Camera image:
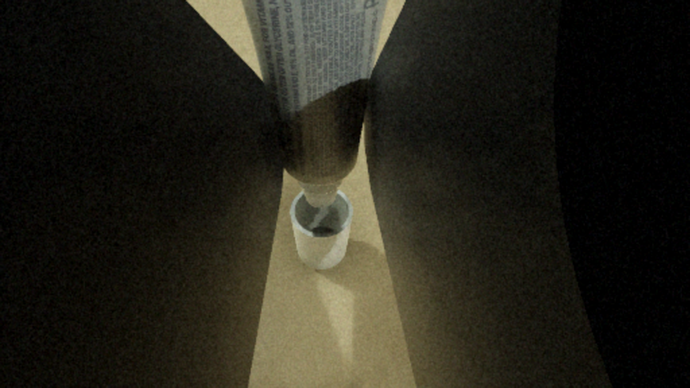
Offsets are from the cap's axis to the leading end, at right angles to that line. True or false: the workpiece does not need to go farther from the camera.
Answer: True
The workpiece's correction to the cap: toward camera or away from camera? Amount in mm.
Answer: Toward camera, 2 mm.
